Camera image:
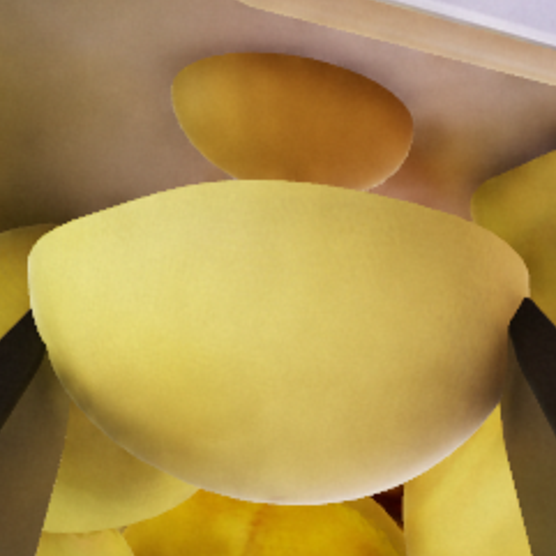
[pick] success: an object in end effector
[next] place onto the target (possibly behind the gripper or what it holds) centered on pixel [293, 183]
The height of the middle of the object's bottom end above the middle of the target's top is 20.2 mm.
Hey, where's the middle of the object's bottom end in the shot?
(283, 283)

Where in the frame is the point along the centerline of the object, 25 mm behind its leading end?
(288, 466)

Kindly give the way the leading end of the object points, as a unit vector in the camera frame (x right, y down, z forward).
[-0.01, -0.89, 0.45]

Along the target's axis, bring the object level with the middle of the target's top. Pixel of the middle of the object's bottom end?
(282, 156)

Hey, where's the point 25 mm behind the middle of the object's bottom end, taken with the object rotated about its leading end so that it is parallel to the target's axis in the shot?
(285, 464)

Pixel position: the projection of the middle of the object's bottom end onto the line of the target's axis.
(295, 306)

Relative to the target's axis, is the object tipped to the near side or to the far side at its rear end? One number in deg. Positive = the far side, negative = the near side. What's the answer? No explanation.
2

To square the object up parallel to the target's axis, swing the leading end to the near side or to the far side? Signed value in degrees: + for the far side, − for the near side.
2

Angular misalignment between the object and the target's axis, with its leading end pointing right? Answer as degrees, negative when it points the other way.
-1

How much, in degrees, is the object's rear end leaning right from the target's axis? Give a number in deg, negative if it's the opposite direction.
1

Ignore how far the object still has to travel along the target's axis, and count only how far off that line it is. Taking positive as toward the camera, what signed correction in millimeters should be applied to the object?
-8.1 mm

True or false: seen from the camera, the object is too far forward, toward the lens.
True
